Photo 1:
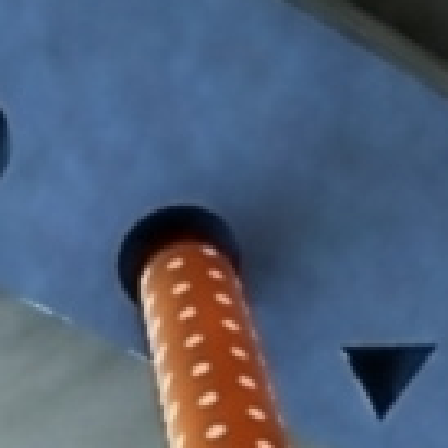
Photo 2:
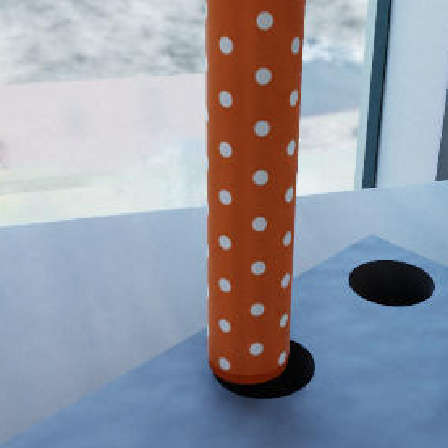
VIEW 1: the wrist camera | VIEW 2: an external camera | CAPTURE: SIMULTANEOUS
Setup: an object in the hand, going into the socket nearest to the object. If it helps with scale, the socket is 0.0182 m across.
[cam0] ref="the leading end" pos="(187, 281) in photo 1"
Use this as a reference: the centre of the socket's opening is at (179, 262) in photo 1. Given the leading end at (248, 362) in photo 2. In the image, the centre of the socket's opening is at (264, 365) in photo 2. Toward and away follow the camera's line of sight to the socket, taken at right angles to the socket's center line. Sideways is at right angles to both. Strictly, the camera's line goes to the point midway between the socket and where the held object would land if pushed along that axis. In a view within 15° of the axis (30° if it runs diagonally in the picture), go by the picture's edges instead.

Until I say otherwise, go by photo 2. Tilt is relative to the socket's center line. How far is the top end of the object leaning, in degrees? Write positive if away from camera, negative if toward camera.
+3°
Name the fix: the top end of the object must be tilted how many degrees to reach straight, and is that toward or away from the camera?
3 degrees toward the camera
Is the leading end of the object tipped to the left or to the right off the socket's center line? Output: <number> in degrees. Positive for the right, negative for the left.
-1
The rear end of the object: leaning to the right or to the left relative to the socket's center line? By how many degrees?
1 degree right
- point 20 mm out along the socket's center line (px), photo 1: (203, 325)
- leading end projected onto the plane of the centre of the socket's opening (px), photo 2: (248, 367)
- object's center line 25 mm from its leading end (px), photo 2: (250, 235)
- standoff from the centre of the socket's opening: 1.0 mm
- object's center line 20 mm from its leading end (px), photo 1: (203, 345)
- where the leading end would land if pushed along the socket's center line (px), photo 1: (186, 278)
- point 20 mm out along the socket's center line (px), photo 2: (265, 269)
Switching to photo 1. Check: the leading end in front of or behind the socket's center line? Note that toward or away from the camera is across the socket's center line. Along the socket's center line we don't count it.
behind
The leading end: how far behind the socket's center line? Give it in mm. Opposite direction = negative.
+2.9
